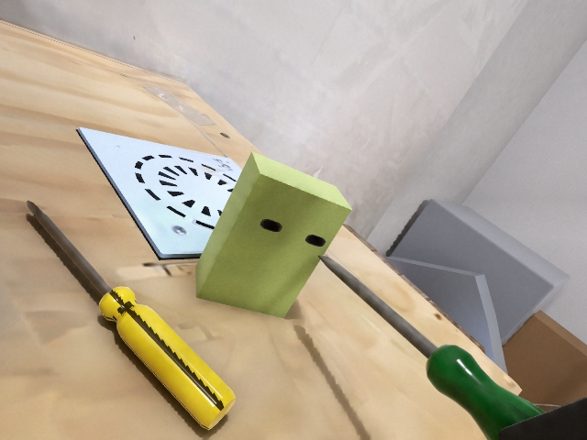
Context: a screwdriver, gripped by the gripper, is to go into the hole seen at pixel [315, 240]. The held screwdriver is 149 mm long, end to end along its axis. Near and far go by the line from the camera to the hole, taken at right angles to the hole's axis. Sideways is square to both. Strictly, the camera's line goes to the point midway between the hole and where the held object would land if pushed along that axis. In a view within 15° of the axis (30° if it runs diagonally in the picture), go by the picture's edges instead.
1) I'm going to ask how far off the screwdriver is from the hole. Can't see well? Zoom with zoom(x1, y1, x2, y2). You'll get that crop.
zoom(290, 200, 390, 300)
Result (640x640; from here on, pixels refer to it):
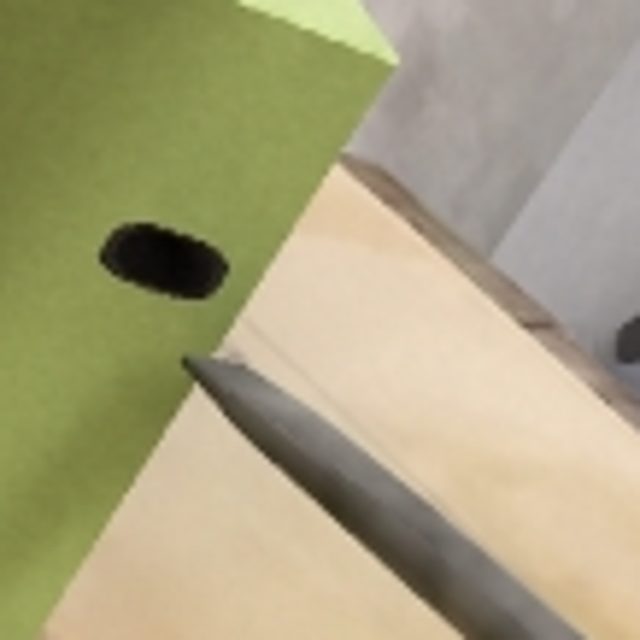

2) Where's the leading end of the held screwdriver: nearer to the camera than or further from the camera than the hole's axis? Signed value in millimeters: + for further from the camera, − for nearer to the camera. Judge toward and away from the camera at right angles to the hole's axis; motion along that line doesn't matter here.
+10

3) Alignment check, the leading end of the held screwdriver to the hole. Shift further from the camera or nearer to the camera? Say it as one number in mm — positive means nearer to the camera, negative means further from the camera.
+10

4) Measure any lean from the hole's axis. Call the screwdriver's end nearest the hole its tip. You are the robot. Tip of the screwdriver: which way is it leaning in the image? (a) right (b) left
b
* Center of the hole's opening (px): (165, 261)
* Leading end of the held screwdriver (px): (212, 363)
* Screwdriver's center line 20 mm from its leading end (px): (357, 494)
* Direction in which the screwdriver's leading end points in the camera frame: [-0.50, -0.44, 0.75]
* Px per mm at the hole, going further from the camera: 9.8
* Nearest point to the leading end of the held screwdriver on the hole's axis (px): (172, 277)
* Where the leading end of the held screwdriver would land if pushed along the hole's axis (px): (205, 347)
